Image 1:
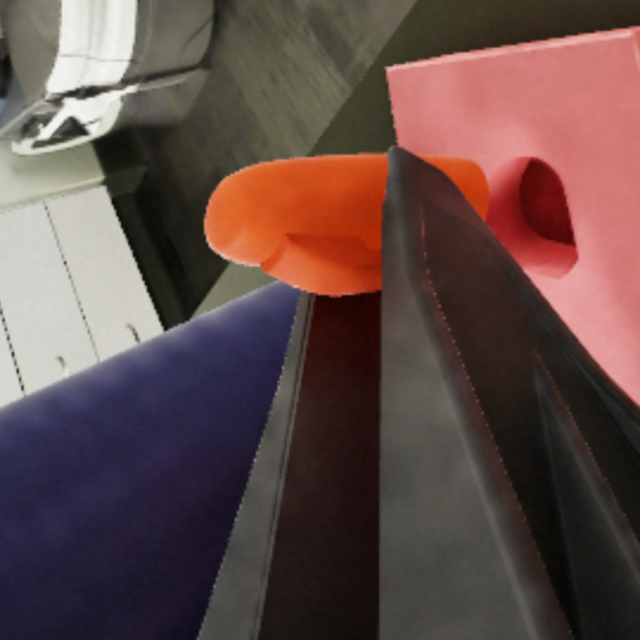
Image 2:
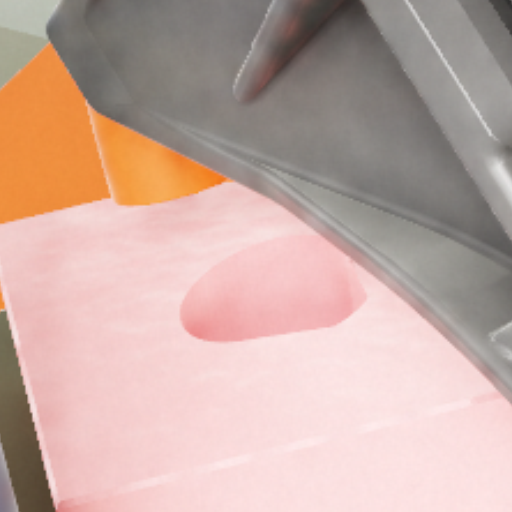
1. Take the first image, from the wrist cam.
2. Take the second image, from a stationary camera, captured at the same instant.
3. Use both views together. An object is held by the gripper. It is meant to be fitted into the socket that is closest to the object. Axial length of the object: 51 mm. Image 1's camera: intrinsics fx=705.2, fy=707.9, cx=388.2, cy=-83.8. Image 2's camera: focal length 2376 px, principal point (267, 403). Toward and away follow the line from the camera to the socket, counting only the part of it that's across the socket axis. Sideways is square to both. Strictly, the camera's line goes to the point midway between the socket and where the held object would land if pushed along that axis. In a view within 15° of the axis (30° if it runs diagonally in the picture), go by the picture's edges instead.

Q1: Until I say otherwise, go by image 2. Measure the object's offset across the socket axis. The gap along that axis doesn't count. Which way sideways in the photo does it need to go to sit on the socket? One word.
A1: right

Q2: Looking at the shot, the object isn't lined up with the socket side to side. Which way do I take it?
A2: Right

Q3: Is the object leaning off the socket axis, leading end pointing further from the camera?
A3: No

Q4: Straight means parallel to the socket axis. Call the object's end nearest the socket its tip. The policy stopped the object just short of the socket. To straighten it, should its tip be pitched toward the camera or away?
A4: Its tip should be pitched away from the camera.

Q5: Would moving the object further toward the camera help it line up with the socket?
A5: Yes

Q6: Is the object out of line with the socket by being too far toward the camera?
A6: No

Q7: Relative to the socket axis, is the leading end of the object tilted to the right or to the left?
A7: Right
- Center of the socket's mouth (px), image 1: (524, 216)
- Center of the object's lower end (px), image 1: (451, 215)
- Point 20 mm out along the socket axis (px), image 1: (466, 248)
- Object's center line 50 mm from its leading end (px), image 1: (229, 217)
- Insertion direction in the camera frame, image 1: [0.67, 0.02, 0.74]
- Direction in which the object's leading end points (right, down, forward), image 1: [0.71, 0.27, 0.65]
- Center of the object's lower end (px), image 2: (197, 175)
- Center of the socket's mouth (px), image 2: (271, 288)
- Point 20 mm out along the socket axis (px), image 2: (246, 146)
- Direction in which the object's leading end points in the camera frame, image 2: [0.22, 0.92, 0.33]
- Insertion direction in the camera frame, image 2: [0.15, 0.81, 0.56]
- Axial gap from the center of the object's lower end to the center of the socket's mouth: 15.4 mm
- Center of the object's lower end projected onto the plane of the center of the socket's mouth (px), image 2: (217, 283)
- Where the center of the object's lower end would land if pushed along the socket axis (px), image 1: (496, 193)

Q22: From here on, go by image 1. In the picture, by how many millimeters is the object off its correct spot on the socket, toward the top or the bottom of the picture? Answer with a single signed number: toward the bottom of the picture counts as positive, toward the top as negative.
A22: -6.2 mm

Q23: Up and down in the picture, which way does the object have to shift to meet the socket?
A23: Down
